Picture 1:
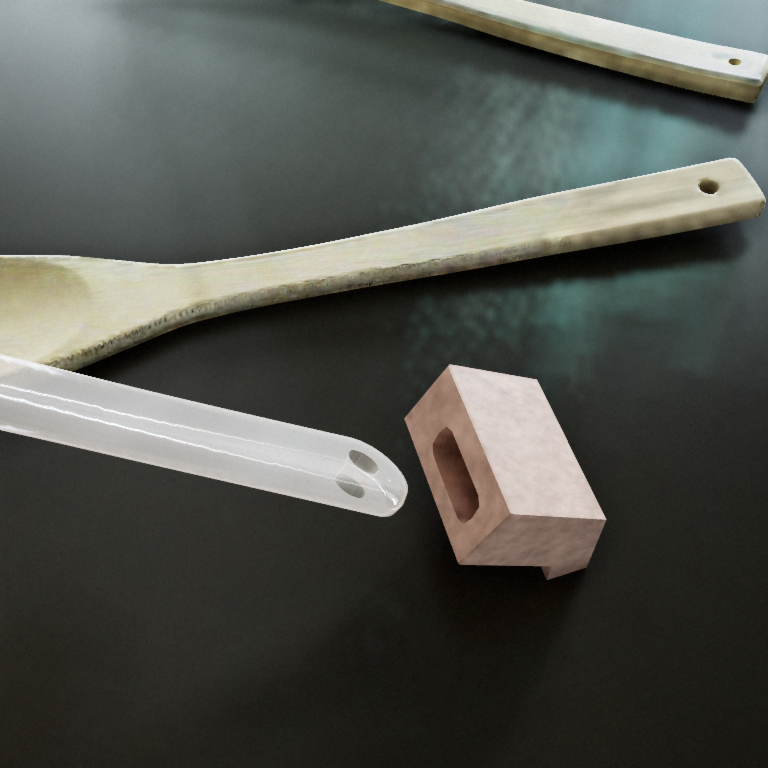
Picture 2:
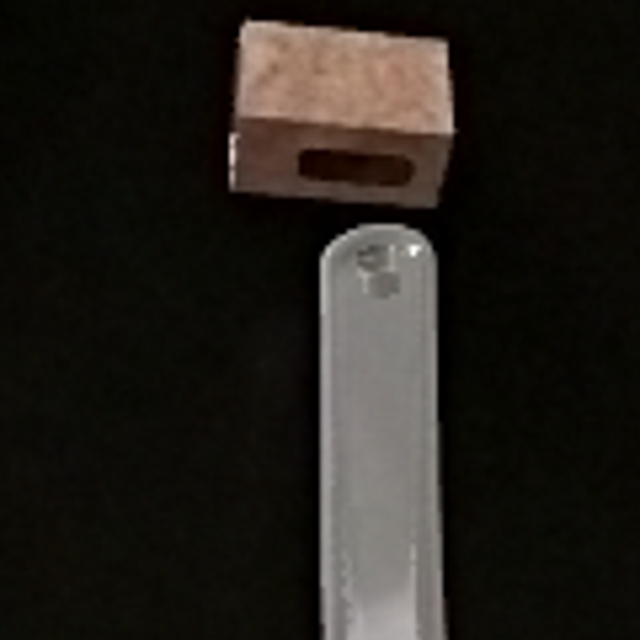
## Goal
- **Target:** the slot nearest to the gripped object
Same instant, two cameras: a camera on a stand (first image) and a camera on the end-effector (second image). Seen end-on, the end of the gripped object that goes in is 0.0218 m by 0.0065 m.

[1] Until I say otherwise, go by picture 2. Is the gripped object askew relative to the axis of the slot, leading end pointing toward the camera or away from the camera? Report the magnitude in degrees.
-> away, 7°

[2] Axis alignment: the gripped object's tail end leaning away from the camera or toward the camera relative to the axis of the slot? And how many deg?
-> toward, 7°

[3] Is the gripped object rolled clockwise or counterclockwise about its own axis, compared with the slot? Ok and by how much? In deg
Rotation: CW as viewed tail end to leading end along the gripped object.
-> counterclockwise, 16°

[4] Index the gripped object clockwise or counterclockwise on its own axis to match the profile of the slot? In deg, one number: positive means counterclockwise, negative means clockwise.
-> -16

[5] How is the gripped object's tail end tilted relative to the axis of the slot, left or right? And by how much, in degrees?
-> 0°

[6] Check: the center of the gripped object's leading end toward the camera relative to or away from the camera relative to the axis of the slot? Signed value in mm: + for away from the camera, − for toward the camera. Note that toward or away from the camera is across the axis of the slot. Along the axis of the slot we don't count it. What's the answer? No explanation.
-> 0

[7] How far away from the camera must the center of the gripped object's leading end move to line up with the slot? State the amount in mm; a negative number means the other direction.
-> 0

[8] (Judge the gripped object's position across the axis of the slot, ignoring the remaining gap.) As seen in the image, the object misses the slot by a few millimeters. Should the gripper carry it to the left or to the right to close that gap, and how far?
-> To the left, 4 mm

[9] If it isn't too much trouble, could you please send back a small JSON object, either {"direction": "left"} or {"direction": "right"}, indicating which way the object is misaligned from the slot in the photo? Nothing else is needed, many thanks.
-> {"direction": "right"}
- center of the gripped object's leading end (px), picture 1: (398, 483)
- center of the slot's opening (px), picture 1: (454, 474)
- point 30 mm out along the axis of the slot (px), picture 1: (347, 464)
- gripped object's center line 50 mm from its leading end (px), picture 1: (199, 441)
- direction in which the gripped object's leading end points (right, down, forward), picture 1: [0.76, 0.22, 0.61]
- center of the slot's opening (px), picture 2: (354, 168)
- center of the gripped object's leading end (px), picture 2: (377, 232)
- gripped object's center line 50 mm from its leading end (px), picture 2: (382, 417)
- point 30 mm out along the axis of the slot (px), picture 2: (356, 277)
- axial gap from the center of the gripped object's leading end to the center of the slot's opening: 18 mm
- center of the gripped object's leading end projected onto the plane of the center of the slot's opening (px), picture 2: (375, 168)
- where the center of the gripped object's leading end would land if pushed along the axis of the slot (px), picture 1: (461, 487)
